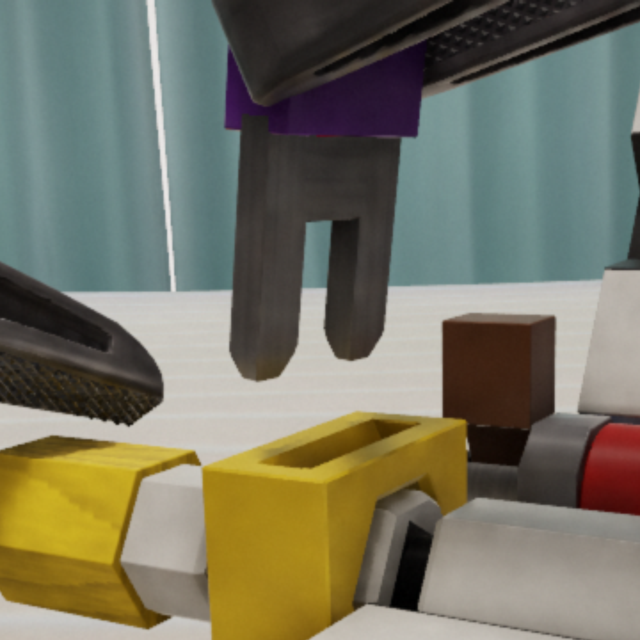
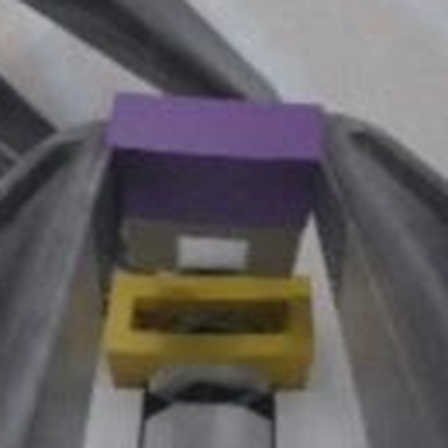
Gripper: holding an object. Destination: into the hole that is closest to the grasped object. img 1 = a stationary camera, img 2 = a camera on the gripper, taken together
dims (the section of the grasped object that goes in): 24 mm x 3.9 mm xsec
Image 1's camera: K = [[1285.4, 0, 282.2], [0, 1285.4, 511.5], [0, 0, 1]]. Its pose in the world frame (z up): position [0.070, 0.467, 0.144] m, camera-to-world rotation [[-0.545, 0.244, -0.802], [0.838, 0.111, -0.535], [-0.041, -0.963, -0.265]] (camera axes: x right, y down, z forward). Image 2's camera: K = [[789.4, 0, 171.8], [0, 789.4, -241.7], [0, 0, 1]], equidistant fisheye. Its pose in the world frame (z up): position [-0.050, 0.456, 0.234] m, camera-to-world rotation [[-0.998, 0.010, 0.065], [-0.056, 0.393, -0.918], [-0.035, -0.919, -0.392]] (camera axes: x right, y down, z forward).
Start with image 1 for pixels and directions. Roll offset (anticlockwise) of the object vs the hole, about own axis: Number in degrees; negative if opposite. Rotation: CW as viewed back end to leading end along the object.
-4

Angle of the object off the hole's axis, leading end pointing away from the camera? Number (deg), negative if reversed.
3

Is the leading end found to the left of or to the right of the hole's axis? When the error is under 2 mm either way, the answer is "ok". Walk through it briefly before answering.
Leading end at [309, 367], hole at [344, 441]
Gap along the axis ≈ 7.9 mm
Pushed straight in, it lands at [311, 438]
Its miss has a component of 32.7 px to the left
Scale that way ≈ 9.09 px/mm
Offset = 32.7 / 9.09 = 3.6 mm
Final answer: left

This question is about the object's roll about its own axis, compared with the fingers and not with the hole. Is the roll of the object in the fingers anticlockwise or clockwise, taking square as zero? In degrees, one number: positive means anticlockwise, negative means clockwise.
-6

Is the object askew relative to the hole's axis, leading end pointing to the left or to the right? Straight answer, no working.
left

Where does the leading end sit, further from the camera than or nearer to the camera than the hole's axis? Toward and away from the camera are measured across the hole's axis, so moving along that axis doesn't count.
further
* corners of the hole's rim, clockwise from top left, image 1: [256, 463], [374, 418], [422, 422], [309, 469]
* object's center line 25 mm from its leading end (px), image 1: [326, 129]
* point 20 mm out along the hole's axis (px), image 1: [339, 255]
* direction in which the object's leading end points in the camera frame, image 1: [-0.06, 0.95, 0.31]
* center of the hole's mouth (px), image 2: [210, 316]
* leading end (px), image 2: [212, 271]
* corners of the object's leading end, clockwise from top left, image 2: [139, 256], [286, 267], [285, 282], [137, 271]
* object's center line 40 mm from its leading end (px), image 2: [215, 137]
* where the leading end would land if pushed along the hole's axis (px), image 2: [211, 293]
